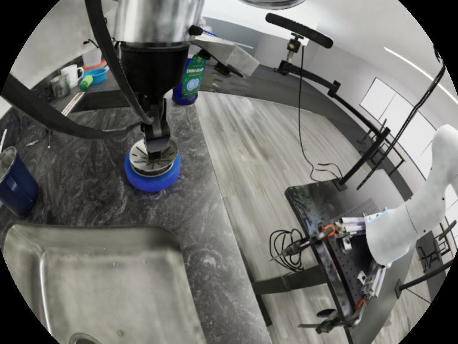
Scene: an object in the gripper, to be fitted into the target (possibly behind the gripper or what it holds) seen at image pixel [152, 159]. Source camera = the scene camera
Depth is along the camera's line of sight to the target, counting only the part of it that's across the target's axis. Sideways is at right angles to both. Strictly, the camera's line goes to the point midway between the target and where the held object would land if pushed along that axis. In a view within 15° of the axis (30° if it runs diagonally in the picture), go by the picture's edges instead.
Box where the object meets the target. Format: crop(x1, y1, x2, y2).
crop(100, 100, 200, 200)
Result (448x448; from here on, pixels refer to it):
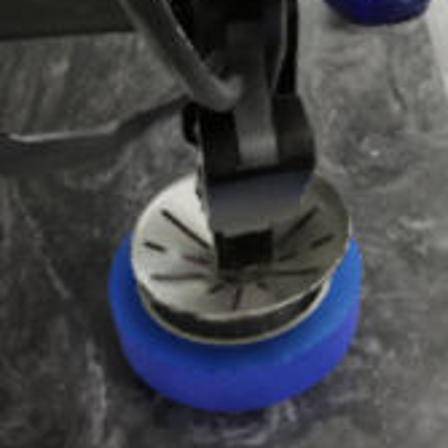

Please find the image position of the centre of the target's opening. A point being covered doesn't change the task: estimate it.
(234, 265)

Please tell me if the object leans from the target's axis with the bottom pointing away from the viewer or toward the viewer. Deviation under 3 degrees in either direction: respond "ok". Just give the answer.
ok

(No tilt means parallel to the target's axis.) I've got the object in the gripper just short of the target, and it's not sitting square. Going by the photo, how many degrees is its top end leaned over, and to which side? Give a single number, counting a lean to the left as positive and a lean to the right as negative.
4°

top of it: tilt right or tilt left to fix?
right

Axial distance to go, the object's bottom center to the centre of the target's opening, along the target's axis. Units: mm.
8.9 mm

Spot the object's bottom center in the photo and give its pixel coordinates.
(244, 261)

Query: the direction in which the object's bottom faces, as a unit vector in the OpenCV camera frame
[-0.21, 0.63, 0.75]

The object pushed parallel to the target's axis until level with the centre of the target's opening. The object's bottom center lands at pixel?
(245, 277)

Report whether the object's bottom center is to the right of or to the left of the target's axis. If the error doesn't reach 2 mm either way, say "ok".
Right

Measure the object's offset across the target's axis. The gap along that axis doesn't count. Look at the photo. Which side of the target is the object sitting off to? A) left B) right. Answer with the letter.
B

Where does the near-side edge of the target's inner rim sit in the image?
(240, 340)

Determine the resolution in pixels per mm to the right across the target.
2.4

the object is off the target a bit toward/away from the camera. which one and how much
toward, 7.1 mm

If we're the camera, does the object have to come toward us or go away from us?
away from us
